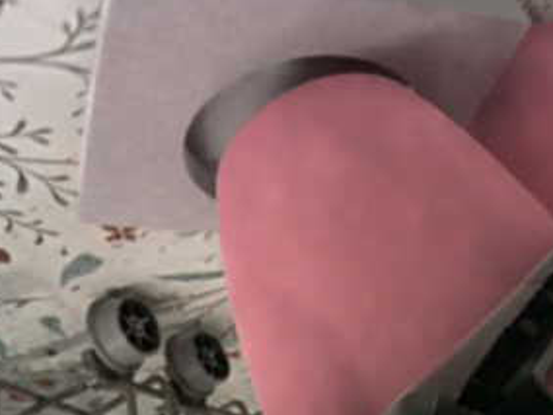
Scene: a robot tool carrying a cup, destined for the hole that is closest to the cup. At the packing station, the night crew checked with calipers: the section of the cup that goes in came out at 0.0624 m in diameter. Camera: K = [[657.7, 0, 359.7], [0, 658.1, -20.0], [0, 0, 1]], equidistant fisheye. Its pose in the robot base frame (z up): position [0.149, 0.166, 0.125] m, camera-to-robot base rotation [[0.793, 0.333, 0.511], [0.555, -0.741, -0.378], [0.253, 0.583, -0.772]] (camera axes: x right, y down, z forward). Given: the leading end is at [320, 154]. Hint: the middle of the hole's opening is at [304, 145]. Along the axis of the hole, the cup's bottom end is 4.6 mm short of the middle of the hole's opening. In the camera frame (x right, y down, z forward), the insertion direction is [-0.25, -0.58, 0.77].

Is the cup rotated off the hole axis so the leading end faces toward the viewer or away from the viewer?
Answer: away

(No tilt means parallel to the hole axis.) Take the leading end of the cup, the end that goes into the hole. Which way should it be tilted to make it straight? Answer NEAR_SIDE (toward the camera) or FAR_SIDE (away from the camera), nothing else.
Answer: NEAR_SIDE

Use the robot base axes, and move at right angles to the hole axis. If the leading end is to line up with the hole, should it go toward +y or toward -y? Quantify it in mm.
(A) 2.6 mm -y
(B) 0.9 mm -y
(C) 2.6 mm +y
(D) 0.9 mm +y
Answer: A

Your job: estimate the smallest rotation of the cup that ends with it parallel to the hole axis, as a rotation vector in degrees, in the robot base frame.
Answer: [9, -6, 0]

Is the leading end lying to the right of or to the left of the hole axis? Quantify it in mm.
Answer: right, 3.3 mm

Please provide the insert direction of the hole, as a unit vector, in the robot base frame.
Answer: [0.00, 0.00, -1.00]

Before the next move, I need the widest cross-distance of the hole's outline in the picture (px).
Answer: 242 px

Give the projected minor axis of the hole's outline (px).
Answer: 152 px

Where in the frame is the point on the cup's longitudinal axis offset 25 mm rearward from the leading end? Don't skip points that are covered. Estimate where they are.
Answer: [358, 223]

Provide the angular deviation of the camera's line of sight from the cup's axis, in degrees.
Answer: 50.7°

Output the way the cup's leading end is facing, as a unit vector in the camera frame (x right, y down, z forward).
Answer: [-0.41, -0.50, 0.77]

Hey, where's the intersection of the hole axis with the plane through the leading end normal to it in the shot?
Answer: [308, 158]

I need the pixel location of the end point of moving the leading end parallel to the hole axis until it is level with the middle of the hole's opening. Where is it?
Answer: [316, 141]
